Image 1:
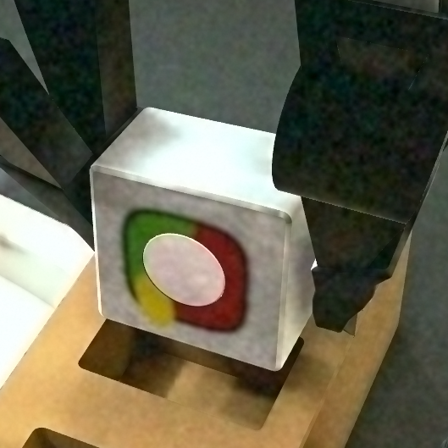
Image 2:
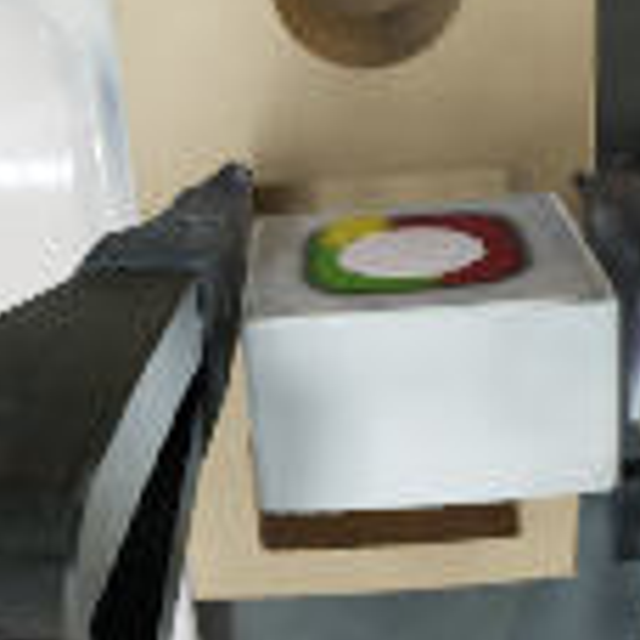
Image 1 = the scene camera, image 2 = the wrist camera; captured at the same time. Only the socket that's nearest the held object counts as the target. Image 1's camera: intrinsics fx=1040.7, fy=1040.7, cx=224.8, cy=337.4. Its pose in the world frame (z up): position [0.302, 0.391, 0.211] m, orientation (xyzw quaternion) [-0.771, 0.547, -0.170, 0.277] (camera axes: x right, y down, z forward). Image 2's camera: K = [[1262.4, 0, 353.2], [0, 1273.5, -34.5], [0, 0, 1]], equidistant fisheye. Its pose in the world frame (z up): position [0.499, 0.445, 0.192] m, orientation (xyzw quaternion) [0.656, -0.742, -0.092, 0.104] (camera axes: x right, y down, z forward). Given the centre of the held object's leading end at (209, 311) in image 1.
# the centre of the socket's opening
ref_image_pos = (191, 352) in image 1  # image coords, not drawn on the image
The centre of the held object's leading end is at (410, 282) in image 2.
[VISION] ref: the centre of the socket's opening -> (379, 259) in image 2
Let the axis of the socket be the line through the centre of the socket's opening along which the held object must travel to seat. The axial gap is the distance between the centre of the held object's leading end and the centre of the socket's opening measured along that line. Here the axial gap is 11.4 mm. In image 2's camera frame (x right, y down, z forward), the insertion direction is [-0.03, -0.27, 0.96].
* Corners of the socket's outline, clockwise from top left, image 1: (130, 282), (306, 338), (259, 432), (75, 366)
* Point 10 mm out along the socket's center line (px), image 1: (187, 321)
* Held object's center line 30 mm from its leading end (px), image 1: (210, 184)
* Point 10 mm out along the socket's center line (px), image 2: (384, 297)
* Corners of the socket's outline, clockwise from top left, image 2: (221, 185), (530, 167), (528, 325), (237, 343)
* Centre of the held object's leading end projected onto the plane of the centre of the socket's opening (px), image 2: (404, 239)
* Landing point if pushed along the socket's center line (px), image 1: (211, 347)
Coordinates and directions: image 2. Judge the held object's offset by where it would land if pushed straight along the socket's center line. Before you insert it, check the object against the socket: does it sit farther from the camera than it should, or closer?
Closer
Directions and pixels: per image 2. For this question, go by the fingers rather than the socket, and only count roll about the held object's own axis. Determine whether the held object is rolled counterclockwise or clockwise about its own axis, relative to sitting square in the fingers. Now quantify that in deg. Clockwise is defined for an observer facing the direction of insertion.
Counterclockwise, 4 degrees
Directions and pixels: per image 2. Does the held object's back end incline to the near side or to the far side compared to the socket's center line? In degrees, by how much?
Near side, 9 degrees
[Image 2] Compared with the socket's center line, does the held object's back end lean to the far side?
No
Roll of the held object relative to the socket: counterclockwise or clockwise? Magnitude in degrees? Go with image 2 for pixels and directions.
Counterclockwise, 1 degree
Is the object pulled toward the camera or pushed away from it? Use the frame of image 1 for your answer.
pushed
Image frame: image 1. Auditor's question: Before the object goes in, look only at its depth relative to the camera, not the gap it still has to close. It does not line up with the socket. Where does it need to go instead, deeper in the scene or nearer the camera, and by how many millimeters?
Nearer the camera, 0.8 mm
